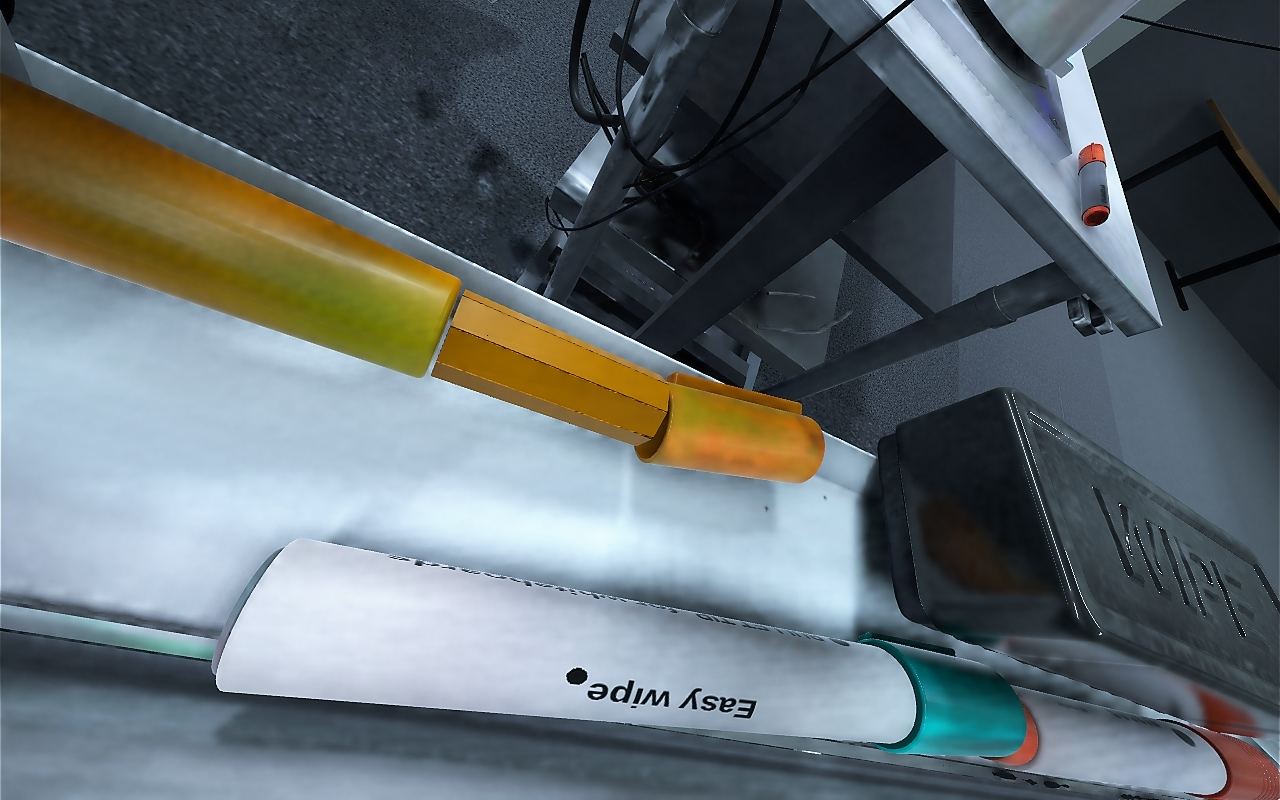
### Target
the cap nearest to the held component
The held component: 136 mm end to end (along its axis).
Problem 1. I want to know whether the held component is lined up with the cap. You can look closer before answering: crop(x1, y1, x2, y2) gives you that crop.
crop(390, 300, 740, 650)
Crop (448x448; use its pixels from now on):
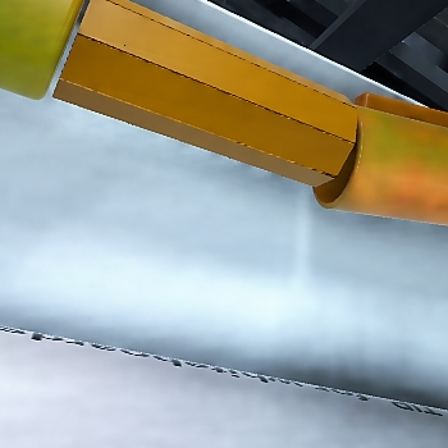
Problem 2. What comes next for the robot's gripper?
Swing the held component's back end 8.1° toward the bottom of the picture and 3.4° to the far side, pivoting on its leading end. Move the held component 1.9 mm toward the bottom of the picture and 3.8 mm to the far side. Then slide it straight in.
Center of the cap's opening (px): [333, 155]
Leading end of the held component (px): [330, 141]
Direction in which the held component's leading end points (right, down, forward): [0.84, 0.33, 0.43]
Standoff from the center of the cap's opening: 2.7 mm
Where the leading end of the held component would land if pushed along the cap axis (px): [346, 144]
